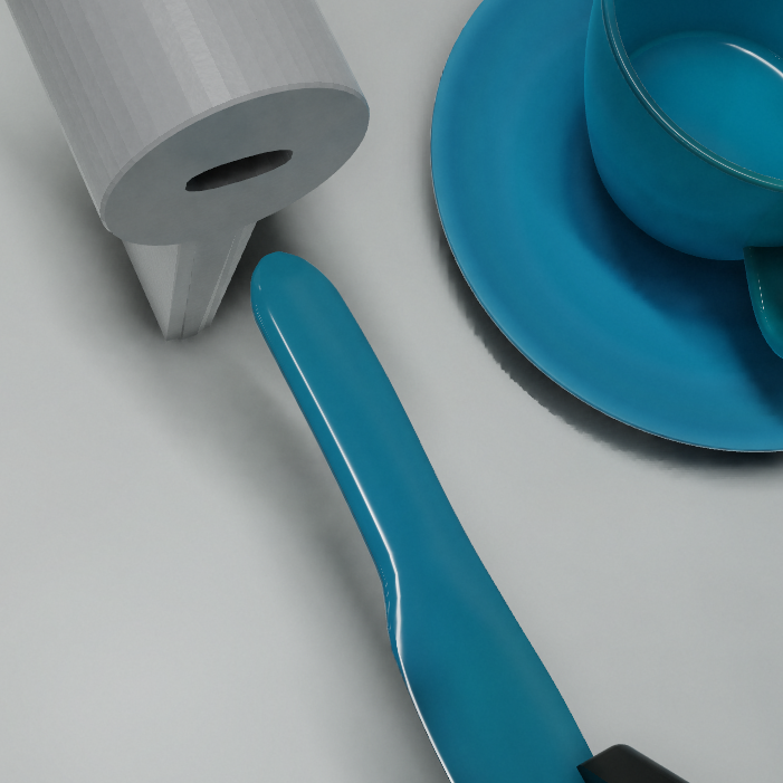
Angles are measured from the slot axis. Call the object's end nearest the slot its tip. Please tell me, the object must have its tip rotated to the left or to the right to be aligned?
To the right.
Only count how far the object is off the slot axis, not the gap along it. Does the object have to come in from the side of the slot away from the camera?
Yes
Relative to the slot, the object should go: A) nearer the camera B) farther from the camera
A
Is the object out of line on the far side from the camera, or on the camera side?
On the far side from the camera, 5.3 mm.
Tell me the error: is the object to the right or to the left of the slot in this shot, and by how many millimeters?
To the left, 1.0 millimeters
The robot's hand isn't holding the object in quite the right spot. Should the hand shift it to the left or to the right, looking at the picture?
It should shift it to the right.
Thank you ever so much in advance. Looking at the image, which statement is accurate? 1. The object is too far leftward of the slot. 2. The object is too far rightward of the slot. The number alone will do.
1
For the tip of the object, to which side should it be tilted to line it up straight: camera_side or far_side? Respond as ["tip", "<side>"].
["tip", "camera_side"]
